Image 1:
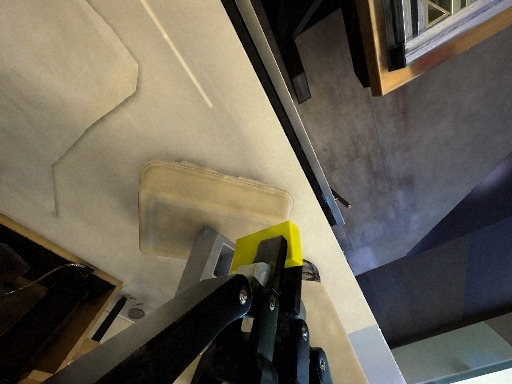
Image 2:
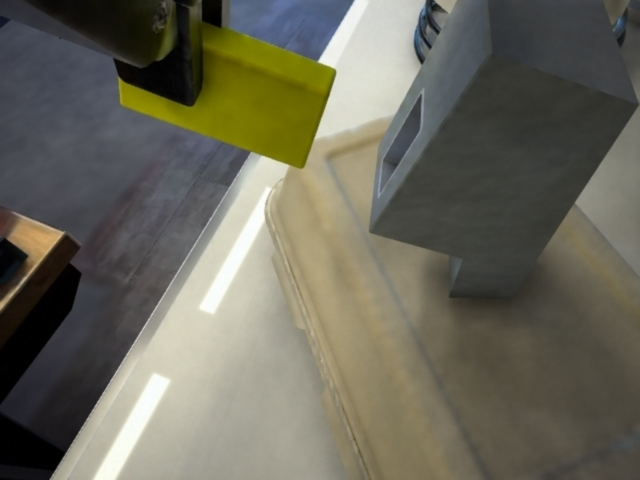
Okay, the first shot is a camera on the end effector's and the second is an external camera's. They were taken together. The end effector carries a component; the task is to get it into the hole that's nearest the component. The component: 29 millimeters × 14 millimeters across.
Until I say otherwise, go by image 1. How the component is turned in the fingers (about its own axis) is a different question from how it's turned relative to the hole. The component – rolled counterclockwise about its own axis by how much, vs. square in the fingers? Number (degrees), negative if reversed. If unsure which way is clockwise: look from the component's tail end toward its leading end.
17
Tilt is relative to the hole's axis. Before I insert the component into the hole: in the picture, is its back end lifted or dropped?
Dropped
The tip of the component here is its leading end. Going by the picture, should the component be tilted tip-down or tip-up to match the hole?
tip-down
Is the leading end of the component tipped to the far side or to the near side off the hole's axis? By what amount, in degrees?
near side, 3°
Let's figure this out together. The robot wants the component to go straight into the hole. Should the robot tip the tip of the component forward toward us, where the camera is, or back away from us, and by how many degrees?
Back away from us, 3 degrees.
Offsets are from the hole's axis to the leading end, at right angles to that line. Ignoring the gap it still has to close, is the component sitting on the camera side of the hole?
Yes
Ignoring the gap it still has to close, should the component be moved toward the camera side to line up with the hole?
No
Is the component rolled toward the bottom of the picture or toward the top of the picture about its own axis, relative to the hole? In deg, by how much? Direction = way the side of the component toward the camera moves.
down, 7°
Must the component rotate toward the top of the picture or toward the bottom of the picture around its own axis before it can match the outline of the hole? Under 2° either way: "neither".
up
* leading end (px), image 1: [238, 257]
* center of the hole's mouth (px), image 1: [224, 261]
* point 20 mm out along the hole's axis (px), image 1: [237, 257]
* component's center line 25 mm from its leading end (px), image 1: [260, 251]
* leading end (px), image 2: [319, 122]
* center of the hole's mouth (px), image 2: [399, 146]
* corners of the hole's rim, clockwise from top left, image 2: [421, 91], [420, 130], [379, 195], [382, 159]
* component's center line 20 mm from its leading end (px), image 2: [255, 99]
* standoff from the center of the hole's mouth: 26 mm
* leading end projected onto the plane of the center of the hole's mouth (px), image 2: [402, 147]
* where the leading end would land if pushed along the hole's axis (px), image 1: [221, 263]
